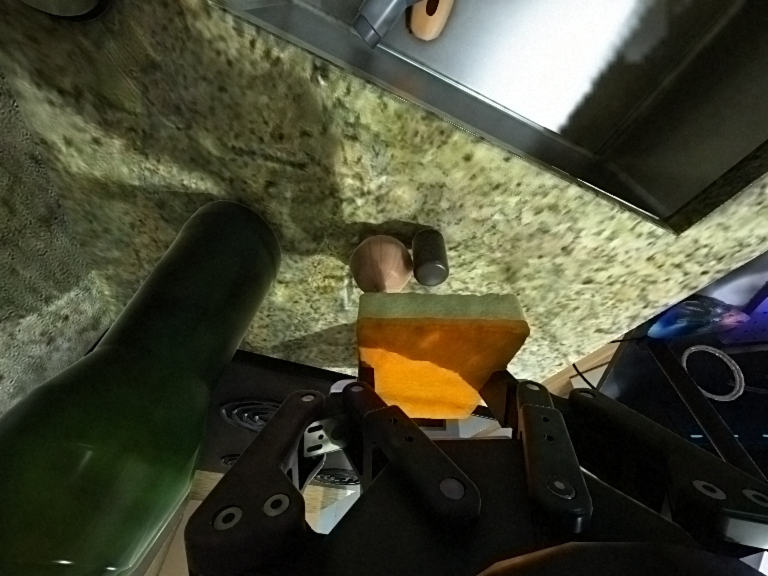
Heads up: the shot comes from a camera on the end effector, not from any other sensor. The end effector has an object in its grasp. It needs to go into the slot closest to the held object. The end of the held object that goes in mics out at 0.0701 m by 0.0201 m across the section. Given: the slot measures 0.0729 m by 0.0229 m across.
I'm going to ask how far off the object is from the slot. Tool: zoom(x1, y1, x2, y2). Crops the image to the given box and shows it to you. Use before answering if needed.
zoom(250, 250, 570, 570)
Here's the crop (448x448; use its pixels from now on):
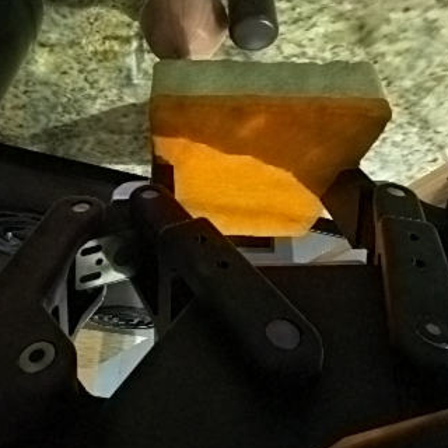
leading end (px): (232, 216)
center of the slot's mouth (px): (225, 235)
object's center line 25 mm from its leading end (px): (237, 198)
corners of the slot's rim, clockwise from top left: (178, 219), (273, 219), (275, 253), (178, 252)
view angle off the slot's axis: 4°
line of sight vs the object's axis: 19°
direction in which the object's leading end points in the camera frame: [-0.01, 0.64, 0.77]
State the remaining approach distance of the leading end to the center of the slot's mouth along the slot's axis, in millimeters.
Hard to tell from nearly end-on: probably 89 to 125 mm. A look from the side would settle it.
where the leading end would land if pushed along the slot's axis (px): (232, 212)
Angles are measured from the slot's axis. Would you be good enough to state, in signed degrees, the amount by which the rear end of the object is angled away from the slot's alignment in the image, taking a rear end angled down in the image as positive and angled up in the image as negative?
-20°
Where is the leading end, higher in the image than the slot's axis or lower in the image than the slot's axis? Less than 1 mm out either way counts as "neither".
higher
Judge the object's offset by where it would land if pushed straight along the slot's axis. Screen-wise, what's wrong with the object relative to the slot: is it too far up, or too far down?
It's too far up on the screen.
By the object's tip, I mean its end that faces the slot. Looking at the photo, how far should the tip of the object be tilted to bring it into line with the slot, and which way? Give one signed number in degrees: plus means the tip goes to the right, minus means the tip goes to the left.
6°
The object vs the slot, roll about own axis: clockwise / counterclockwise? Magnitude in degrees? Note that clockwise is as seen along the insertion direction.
0°
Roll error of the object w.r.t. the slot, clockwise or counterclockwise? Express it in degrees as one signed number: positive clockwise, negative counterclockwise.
0
